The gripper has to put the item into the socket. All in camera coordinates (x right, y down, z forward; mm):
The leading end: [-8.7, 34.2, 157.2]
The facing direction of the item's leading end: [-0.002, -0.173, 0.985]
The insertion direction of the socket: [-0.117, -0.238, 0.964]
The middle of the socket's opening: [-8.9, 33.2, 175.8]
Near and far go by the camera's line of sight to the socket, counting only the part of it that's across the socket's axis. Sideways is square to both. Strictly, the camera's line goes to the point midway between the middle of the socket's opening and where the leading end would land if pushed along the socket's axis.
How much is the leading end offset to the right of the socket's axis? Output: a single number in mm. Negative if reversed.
-1.5
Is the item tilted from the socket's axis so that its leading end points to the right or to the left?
Right
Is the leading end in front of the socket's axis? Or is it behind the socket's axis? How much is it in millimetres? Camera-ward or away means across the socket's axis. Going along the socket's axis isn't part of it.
In front, 3.6 mm
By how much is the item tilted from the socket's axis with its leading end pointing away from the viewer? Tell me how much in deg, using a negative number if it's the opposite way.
5
